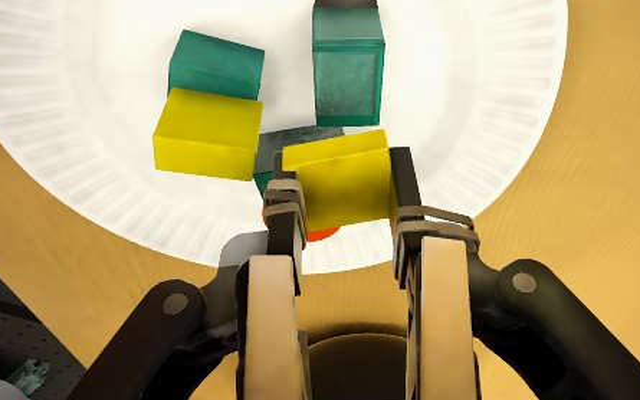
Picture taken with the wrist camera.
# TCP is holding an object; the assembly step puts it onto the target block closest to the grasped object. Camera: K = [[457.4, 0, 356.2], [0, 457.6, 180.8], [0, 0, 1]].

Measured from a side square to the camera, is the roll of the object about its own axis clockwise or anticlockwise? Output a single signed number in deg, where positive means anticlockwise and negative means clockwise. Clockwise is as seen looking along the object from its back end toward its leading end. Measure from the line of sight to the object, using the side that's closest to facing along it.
8
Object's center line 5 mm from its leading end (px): (344, 183)
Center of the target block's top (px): (348, 89)

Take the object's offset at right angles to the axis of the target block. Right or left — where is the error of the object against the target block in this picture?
Left

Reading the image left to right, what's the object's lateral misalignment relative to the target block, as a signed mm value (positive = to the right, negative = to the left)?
-3.7 mm

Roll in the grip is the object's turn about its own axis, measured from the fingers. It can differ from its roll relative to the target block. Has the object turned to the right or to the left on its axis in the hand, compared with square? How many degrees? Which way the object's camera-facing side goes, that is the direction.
Left, 10 degrees

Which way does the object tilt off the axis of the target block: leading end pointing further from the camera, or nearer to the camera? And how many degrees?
Nearer, 1 degree
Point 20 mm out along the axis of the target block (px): (351, 125)

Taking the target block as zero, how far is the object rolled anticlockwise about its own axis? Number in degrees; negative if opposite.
12
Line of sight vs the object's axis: 46 degrees
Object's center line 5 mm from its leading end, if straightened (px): (344, 183)
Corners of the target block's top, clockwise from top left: (311, 44), (386, 43), (379, 127), (316, 128)
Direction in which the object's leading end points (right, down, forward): [-0.08, -0.72, 0.69]
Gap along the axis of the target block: 31.5 mm

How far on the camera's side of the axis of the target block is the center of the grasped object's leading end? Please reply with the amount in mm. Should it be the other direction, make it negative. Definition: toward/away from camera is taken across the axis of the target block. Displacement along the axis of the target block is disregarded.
-9.9
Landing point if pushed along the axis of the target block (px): (339, 112)
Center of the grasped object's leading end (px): (343, 172)
